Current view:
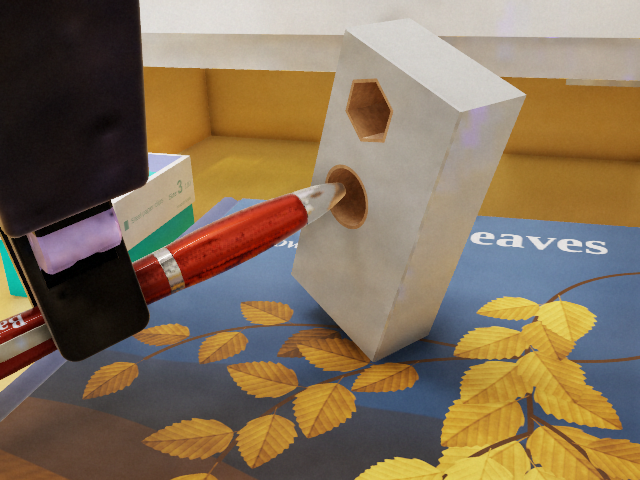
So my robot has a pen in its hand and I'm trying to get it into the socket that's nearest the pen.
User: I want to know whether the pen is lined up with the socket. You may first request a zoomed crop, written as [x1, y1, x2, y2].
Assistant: [210, 100, 390, 280]
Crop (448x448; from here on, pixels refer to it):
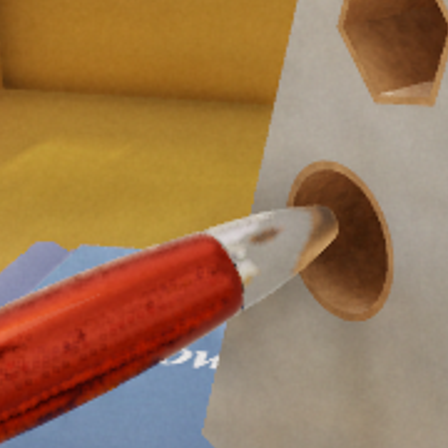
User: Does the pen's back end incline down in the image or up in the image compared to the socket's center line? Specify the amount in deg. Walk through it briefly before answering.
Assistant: Leading end at (330, 220)
30 mm back along its center line: (103, 327)
If it were straight, that would be at (111, 287)
The difference has a component of 35.8 px down in the image
At about 9.43 px/mm, that's 35.8 / 9.43 = 3.8 mm
Its back end leans asin(3.8 / 30) = 7° that way, so its leading end points up in the image
So: Down, 7°
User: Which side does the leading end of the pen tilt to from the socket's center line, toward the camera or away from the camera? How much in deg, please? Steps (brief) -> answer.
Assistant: Leading end at (330, 220)
30 mm back along its center line: (103, 327)
If it were straight, that would be at (111, 287)
The difference has a component of 26.3 px away from the camera
At about 4.68 px/mm, that's 26.3 / 4.68 = 5.6 mm
Its back end leans asin(5.6 / 30) = 11° that way, so its leading end points toward the camera
So: Toward, 11°
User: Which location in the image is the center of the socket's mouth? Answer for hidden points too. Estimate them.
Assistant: (338, 241)
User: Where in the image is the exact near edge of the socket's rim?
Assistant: (382, 228)
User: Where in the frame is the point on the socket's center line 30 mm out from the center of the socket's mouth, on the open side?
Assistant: (121, 310)
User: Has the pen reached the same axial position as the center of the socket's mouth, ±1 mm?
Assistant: Yes
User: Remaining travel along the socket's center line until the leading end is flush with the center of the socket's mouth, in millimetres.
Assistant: 0.6 mm
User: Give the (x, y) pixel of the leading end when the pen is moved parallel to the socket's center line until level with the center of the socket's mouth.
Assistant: (334, 218)
